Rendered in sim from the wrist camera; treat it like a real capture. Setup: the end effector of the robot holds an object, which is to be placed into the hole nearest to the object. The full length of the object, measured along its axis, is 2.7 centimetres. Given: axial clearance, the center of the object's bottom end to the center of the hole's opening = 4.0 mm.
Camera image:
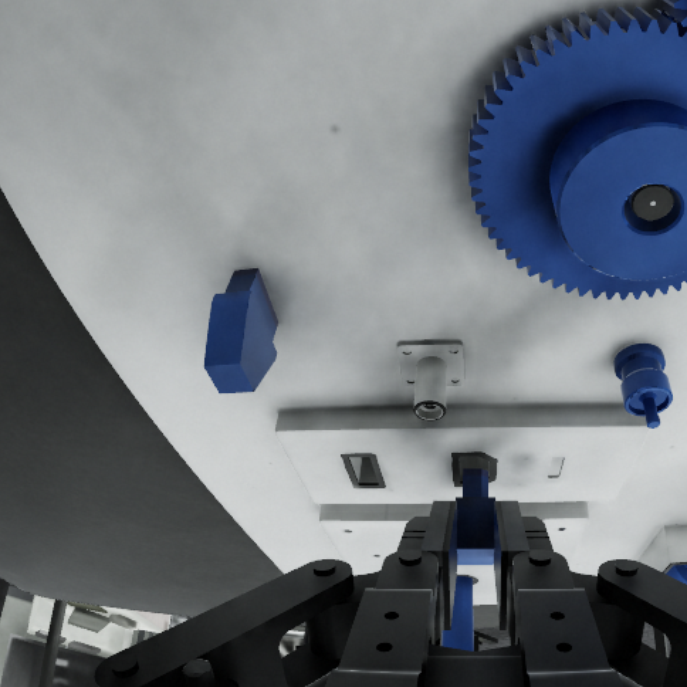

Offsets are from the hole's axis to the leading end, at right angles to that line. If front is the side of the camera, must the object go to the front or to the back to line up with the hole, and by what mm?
To the back, 2 mm.
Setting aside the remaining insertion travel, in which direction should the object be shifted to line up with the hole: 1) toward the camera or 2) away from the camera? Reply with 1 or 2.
2
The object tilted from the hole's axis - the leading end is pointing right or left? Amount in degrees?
right, 1°
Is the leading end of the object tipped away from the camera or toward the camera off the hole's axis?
toward
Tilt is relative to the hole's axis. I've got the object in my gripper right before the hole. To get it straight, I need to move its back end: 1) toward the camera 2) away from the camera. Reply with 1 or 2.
1
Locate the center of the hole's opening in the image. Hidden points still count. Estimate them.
(474, 470)
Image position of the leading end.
(475, 478)
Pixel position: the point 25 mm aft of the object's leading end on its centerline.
(475, 552)
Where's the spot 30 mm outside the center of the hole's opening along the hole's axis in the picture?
(475, 554)
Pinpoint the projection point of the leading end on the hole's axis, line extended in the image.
(474, 481)
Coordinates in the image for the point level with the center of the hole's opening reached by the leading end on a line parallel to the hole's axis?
(475, 468)
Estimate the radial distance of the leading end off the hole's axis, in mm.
2 mm
